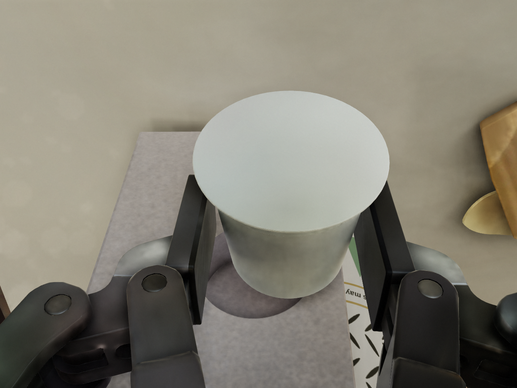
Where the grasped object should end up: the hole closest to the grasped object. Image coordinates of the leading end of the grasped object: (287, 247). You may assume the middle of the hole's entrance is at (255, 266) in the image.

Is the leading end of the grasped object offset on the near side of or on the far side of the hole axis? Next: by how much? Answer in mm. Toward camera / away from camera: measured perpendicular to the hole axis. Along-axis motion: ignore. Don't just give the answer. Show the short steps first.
Leading end at (287, 247), hole at (255, 266)
Gap along the axis ≈ 15.2 mm
Pushed straight in, it lands at (286, 274)
Its miss has a component of 8.4 px to the near side
Scale that way ≈ 2.31 px/mm
Offset = 8.4 / 2.31 = 3.6 mm
Answer: near side, 3.6 mm
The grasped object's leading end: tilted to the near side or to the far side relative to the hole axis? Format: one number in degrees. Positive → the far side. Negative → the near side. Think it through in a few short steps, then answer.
Leading end at (287, 247)
30 mm back along its center line: (288, 188)
If it were straight, that would be at (288, 181)
The difference has a component of 6.4 px to the near side
At about 2.46 px/mm, that's 6.4 / 2.46 = 2.6 mm
Its rear end leans asin(2.6 / 30) = 5° that way, so its leading end points to the far side
Answer: +5
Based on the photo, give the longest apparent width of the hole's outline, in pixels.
116 px
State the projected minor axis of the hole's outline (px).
95 px
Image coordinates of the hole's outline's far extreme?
(255, 223)
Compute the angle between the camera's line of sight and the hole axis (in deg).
36°
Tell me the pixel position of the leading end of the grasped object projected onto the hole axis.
(253, 239)
